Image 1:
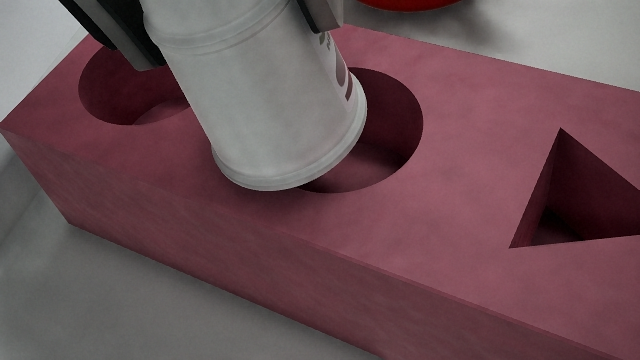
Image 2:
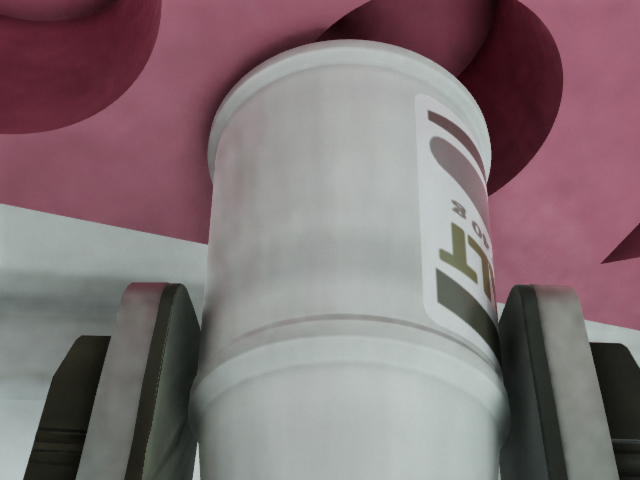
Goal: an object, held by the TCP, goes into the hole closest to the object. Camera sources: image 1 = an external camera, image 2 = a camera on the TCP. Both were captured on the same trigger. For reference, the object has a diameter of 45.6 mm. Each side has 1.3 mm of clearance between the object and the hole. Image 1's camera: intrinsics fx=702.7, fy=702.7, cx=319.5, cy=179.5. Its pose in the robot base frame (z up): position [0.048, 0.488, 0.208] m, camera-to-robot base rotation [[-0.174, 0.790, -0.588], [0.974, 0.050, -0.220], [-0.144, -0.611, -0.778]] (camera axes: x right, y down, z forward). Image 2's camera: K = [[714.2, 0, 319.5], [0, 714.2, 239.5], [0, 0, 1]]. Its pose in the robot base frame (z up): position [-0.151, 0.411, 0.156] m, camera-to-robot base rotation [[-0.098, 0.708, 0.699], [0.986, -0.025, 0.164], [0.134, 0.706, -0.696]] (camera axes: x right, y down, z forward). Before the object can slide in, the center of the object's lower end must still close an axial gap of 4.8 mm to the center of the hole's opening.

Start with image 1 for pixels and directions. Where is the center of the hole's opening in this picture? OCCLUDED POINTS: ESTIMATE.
[338, 125]
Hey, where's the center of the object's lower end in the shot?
[289, 125]
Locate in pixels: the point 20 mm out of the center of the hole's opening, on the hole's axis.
[328, 74]
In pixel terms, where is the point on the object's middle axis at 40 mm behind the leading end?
[230, 17]
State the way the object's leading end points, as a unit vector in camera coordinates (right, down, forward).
[0.31, 0.58, 0.75]
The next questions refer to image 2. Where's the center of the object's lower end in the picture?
[348, 161]
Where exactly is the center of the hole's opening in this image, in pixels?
[421, 120]
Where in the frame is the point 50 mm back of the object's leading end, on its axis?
[342, 439]
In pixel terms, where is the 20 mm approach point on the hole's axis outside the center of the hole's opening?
[452, 200]
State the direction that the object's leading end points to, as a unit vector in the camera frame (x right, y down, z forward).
[0.04, -0.72, 0.69]
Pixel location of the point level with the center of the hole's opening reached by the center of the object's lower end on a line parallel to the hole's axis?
[343, 143]
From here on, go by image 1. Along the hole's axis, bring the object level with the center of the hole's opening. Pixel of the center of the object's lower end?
[292, 136]
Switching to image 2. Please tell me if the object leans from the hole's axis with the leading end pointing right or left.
Right
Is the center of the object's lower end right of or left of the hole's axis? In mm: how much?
Left, 13.5 mm
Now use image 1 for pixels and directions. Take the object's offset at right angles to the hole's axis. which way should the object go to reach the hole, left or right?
right
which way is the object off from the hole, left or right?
left
